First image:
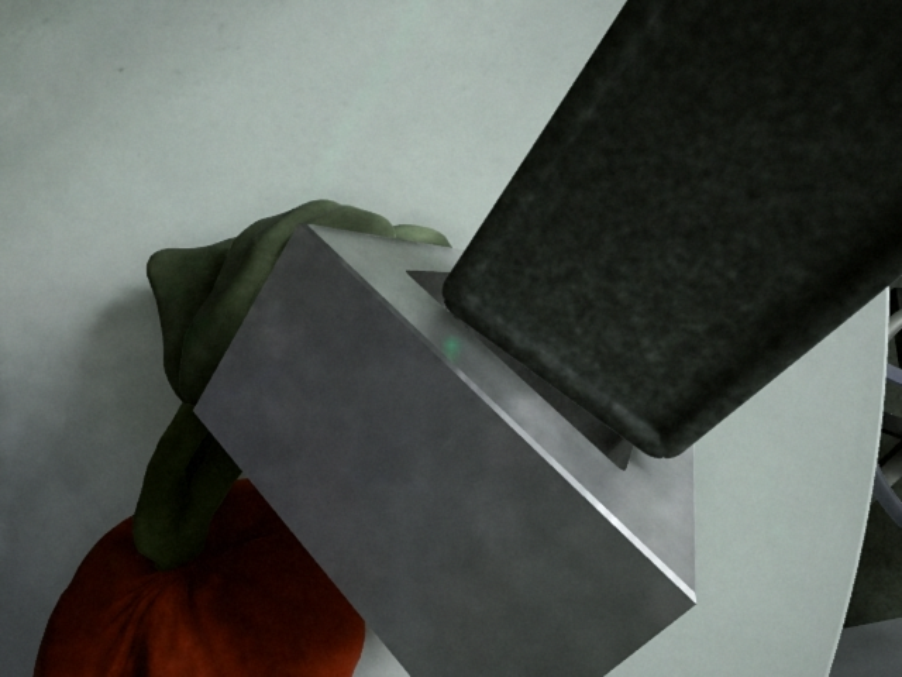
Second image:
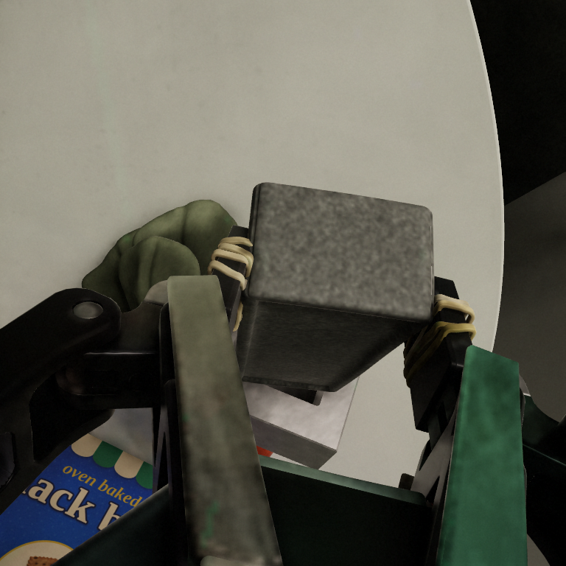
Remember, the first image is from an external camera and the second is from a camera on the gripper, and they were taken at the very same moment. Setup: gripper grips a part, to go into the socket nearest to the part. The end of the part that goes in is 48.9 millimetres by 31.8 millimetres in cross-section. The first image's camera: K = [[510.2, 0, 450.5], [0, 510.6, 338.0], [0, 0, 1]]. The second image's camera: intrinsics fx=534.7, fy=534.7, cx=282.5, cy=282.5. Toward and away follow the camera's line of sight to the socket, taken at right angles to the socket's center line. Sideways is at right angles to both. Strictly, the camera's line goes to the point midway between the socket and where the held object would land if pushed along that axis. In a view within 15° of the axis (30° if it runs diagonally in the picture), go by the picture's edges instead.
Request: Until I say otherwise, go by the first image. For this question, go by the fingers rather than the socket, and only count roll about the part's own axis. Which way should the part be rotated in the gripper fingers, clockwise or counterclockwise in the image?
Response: Clockwise

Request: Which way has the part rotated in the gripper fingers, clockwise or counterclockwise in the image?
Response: Counterclockwise

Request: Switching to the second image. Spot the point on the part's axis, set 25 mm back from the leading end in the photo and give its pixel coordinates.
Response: [293, 341]

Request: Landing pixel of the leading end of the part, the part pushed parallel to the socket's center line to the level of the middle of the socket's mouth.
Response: [285, 356]

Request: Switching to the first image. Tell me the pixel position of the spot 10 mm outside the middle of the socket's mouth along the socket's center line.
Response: [564, 312]

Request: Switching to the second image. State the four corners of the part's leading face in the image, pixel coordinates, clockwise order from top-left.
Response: [243, 315], [337, 327], [332, 393], [234, 381]

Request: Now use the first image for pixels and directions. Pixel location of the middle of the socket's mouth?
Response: [532, 351]

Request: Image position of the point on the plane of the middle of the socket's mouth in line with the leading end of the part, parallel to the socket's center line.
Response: [544, 362]

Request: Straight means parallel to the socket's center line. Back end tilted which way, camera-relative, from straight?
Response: Toward the camera.

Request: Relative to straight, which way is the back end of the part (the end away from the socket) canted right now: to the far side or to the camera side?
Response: Camera side

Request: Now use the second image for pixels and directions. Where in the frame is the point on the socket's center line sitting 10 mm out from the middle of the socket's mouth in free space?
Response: [282, 345]

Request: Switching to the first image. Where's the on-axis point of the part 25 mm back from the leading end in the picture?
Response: [645, 245]

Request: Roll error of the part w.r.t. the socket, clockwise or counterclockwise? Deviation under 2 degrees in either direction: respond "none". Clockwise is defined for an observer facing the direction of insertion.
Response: counterclockwise

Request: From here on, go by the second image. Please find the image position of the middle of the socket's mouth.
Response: [279, 353]

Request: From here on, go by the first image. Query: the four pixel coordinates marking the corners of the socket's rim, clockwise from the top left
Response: [400, 268], [473, 273], [643, 421], [624, 472]

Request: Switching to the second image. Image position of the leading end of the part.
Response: [287, 353]

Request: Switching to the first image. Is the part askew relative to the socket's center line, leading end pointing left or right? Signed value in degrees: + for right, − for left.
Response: 0

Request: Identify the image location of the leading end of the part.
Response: [557, 348]
